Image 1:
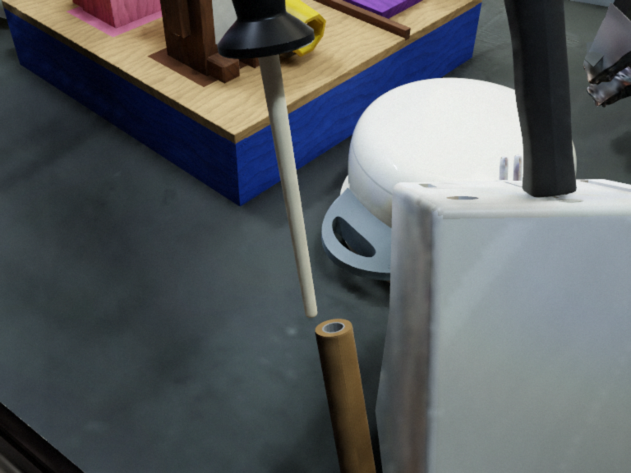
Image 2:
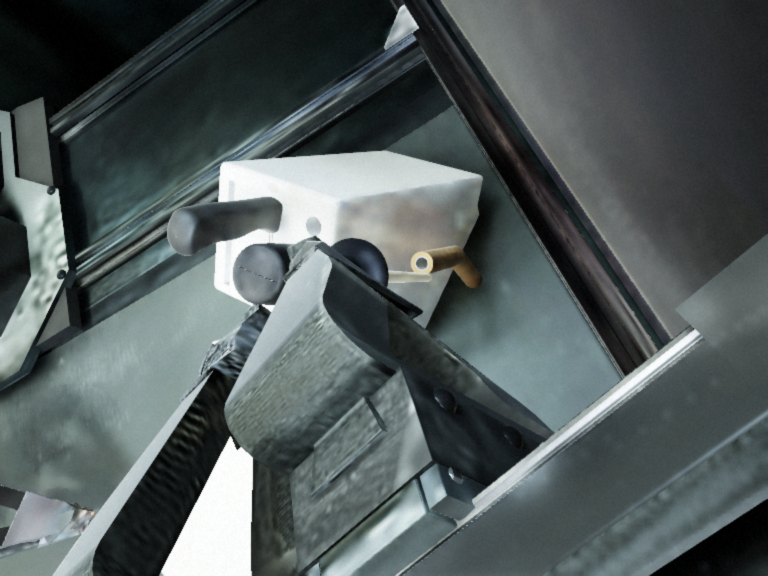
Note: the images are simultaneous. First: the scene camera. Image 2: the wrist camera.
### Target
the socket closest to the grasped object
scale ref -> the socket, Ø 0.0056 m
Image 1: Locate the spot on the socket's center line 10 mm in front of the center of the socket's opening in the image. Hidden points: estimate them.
x=328, y=296

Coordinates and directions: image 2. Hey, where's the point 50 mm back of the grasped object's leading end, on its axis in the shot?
x=387, y=276

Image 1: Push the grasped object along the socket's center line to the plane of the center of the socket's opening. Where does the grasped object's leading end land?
x=313, y=323

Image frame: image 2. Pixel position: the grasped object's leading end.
x=428, y=277

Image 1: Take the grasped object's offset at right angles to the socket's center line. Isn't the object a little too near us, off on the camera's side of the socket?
No

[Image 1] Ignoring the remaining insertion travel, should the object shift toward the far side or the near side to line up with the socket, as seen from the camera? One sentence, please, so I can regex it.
It should shift toward the near side.

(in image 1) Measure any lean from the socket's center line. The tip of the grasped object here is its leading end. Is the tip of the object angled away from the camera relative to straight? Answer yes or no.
yes

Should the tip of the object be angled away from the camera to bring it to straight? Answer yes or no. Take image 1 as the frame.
no

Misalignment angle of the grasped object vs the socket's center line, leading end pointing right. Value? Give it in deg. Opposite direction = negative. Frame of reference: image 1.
-1

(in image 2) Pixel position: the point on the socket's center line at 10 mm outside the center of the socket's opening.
x=414, y=265

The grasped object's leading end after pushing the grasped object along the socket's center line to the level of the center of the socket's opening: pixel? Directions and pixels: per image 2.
x=430, y=277

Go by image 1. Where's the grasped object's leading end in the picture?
x=311, y=315

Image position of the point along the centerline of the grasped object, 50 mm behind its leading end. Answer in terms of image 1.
x=284, y=154

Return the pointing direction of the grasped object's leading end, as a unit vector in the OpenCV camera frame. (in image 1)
[0.14, 0.89, 0.43]

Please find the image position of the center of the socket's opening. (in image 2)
x=421, y=263

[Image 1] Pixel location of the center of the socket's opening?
x=333, y=327

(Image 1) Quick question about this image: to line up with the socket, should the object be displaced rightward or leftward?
It should be displaced rightward.

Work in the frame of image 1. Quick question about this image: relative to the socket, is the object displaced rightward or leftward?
It's displaced leftward.

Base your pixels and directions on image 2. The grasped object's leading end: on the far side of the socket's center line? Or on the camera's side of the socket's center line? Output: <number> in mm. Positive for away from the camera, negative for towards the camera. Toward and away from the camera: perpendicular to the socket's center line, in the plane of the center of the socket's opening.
-2.4

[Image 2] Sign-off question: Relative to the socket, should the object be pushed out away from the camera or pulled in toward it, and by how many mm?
Out away from the camera, 2.4 mm

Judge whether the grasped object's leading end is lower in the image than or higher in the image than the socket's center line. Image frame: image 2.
lower

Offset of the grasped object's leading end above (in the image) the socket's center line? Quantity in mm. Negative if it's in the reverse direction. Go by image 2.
-6.9
